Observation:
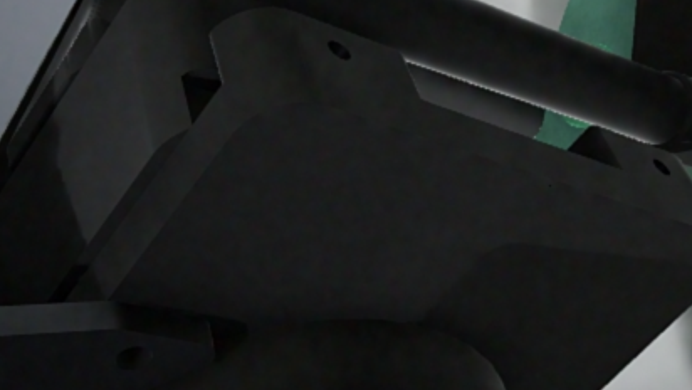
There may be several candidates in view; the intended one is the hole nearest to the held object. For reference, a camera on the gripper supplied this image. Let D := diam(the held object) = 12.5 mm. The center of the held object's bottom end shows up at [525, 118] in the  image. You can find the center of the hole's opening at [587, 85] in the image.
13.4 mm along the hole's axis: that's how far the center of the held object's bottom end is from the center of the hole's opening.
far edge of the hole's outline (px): [560, 76]
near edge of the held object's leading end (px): [544, 124]
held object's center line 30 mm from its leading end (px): [413, 73]
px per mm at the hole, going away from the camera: 3.2
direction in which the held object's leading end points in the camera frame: [0.78, 0.31, 0.55]
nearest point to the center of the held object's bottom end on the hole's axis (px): [542, 69]
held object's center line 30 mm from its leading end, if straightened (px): [414, 81]
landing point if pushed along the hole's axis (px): [571, 132]
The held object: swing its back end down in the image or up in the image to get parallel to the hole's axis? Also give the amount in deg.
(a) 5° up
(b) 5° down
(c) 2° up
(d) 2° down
d
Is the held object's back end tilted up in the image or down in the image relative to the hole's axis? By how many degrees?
up, 2°
